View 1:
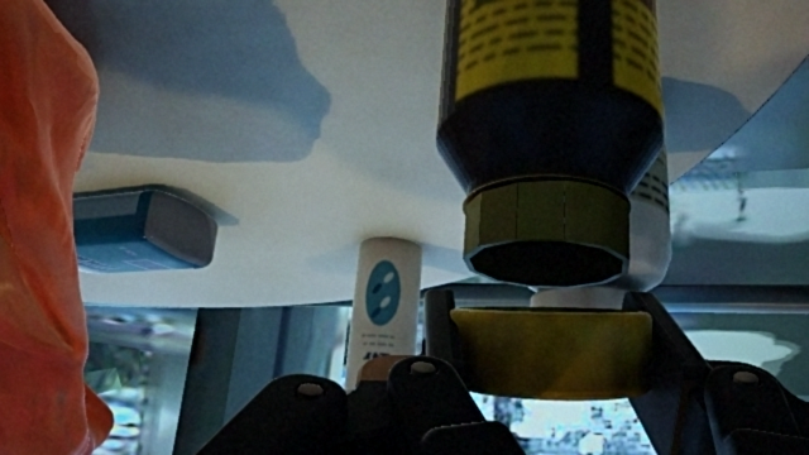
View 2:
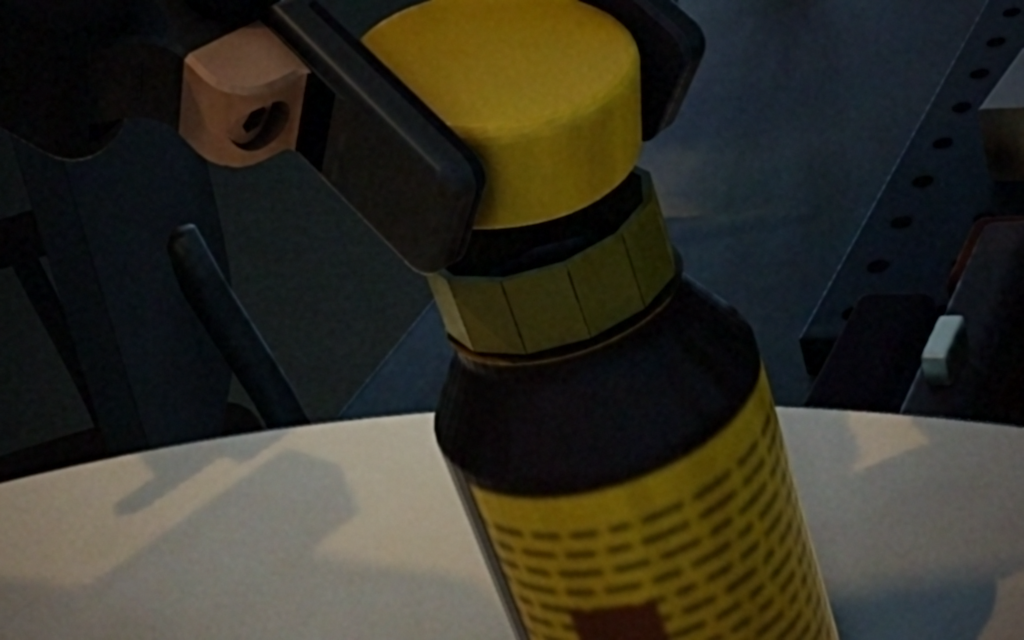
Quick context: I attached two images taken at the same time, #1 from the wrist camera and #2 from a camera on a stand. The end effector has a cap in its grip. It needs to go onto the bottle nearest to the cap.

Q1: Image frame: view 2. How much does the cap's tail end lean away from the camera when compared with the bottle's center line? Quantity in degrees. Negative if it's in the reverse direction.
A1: -11
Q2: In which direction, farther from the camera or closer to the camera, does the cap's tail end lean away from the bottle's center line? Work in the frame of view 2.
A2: Closer
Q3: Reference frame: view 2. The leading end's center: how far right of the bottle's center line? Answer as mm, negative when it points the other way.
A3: -2.2
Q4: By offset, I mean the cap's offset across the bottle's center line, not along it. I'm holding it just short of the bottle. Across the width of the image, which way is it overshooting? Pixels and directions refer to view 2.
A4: To the left.
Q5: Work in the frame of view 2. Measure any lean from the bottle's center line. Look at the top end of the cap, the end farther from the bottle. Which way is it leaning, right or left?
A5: Right
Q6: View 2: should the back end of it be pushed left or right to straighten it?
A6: left
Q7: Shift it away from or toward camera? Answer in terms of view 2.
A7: Toward
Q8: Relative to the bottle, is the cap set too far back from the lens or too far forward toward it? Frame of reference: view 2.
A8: Too far back from the lens, 2.7 mm.
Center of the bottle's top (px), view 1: (545, 266)
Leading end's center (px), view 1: (547, 308)
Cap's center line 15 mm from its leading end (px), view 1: (546, 380)
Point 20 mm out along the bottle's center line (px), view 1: (544, 357)
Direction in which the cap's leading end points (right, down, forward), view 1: [0.02, -1.00, 0.08]
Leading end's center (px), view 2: (498, 152)
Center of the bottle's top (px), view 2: (535, 215)
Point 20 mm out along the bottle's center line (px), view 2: (494, 94)
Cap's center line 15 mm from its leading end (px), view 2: (490, 62)
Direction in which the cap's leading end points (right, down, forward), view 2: [0.07, 0.78, 0.62]
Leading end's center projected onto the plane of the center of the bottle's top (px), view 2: (519, 213)
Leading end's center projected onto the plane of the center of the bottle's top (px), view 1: (547, 261)
